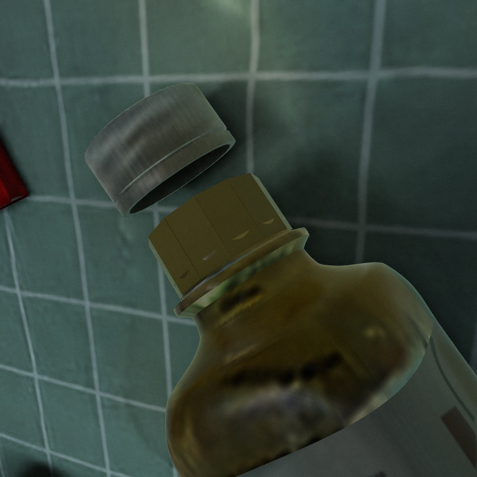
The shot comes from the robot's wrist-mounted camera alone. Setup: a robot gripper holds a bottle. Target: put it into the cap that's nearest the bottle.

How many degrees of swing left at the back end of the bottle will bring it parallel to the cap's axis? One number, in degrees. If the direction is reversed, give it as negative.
-3

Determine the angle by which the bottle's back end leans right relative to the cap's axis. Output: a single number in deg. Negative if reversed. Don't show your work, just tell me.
-3

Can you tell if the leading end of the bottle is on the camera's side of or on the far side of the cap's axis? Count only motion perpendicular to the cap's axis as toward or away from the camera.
camera's side

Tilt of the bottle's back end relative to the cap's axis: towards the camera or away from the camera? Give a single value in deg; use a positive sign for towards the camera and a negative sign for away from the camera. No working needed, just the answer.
+12

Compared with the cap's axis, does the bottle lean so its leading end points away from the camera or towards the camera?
away
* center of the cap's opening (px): (180, 179)
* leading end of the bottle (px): (203, 211)
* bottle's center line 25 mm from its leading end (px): (251, 288)
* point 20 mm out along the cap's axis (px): (217, 232)
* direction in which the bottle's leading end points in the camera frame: [-0.53, -0.83, 0.19]
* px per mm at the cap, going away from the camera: 0.4
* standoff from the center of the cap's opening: 12.6 mm
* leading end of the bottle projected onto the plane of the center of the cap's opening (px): (178, 174)
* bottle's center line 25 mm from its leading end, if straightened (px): (254, 284)
